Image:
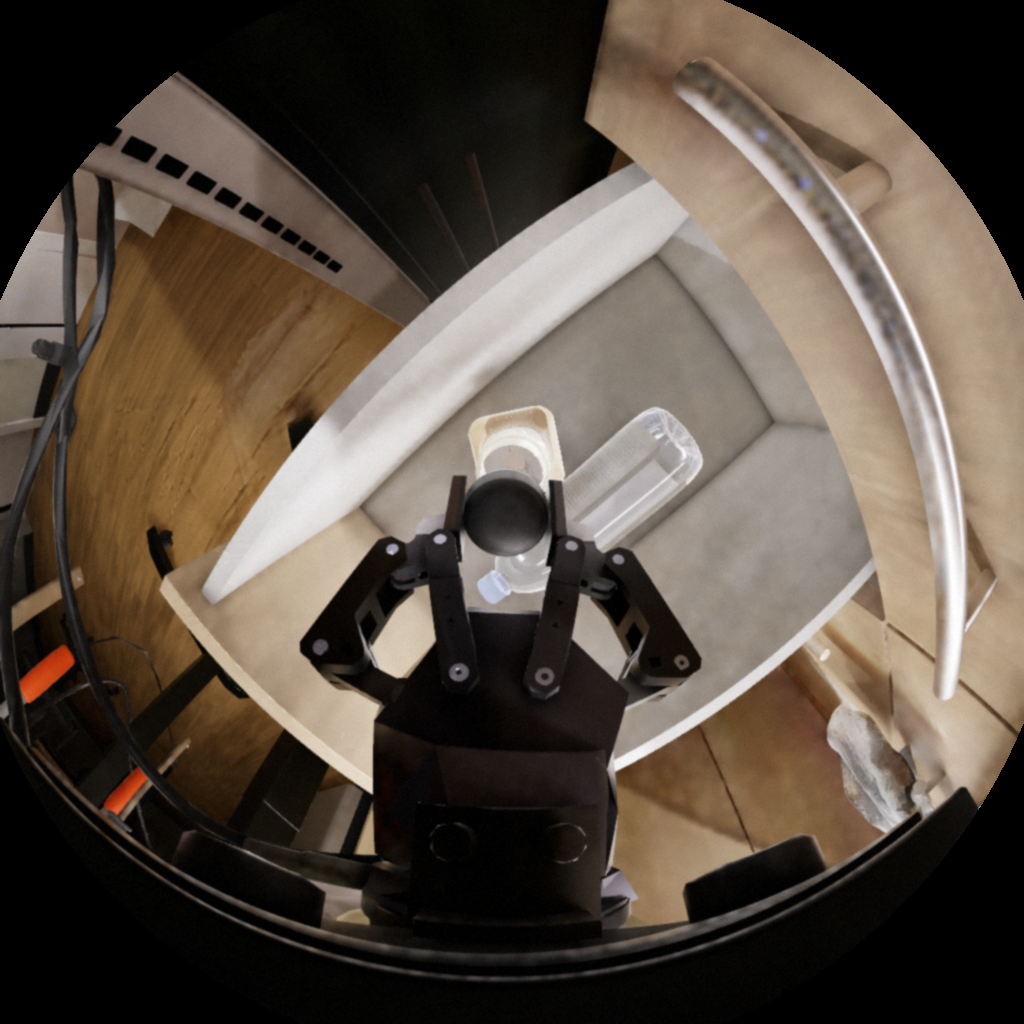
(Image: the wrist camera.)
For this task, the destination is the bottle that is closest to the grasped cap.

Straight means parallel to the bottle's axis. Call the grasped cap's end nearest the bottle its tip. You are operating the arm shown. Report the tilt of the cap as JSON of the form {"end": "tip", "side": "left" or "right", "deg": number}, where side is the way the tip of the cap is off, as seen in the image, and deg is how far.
{"end": "tip", "side": "left", "deg": 2.9}
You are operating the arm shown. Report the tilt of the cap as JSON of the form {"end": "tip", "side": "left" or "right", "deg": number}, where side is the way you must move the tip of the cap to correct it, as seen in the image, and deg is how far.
{"end": "tip", "side": "right", "deg": 2.9}
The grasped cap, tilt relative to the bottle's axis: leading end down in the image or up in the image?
up
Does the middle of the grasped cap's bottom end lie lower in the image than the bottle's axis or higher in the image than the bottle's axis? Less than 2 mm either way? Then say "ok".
lower
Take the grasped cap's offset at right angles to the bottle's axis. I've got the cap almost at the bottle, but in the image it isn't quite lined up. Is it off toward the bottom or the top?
bottom
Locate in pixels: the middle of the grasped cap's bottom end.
[505, 507]
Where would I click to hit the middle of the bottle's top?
[511, 476]
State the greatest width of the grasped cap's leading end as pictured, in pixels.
82
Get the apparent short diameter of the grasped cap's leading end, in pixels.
76
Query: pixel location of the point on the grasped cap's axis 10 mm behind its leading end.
[505, 515]
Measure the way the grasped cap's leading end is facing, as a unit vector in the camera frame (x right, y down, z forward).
[-0.01, -0.37, 0.93]
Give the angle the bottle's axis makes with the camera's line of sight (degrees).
10.7
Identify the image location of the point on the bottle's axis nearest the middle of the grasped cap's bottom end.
[511, 477]
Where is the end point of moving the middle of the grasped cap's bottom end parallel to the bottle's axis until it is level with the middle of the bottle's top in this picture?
[506, 506]
